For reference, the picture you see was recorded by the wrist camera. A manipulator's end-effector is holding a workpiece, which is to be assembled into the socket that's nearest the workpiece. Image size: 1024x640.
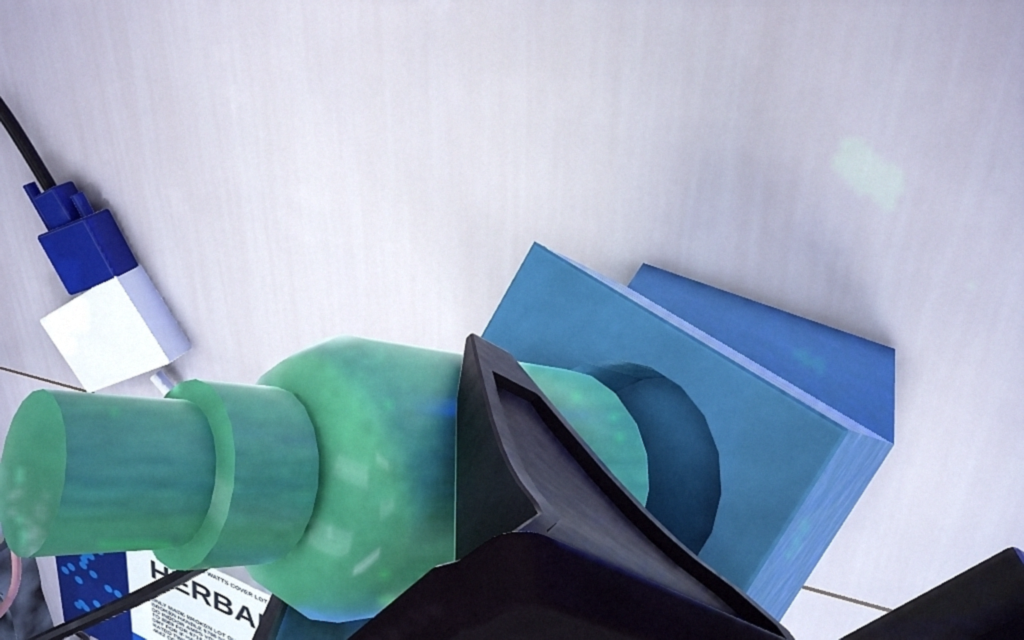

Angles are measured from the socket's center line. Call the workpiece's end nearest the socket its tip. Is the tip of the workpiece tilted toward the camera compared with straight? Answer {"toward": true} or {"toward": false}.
{"toward": true}
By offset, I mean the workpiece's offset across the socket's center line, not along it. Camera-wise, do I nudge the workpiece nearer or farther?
nearer
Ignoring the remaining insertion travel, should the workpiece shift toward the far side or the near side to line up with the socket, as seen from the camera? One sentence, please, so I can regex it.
It should shift toward the near side.
